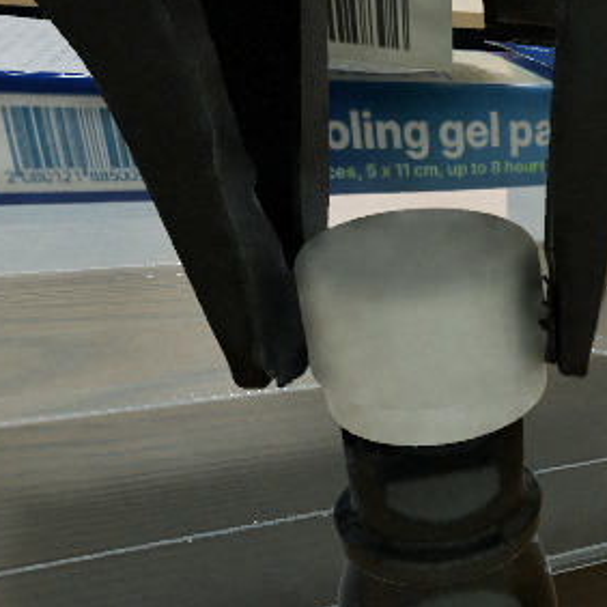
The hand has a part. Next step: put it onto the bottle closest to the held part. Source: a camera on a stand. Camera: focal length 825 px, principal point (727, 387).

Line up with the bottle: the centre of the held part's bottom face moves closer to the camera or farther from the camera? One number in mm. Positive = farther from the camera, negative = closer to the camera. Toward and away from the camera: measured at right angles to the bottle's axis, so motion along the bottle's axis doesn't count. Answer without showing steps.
-1
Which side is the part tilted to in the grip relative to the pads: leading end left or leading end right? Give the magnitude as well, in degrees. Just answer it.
Right, 1°
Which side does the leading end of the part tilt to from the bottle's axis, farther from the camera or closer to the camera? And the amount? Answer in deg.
Farther, 1°
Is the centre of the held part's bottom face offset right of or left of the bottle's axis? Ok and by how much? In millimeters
Right, 1 mm
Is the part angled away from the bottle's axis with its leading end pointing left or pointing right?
Right
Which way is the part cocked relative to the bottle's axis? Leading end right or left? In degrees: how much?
Right, 4°
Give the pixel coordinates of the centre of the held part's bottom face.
(441, 386)
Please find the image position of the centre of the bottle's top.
(434, 413)
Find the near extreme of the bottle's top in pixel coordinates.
(438, 463)
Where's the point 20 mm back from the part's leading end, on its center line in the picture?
(420, 252)
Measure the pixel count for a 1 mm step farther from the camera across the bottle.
3.8
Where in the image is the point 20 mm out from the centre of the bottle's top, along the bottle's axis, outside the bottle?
(423, 281)
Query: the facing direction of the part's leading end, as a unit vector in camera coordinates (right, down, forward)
[-0.05, 0.85, 0.52]
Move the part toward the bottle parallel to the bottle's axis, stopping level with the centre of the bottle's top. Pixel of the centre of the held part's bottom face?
(442, 408)
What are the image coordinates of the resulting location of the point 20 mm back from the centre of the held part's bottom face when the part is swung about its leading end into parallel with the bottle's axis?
(431, 251)
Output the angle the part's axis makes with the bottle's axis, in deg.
4°
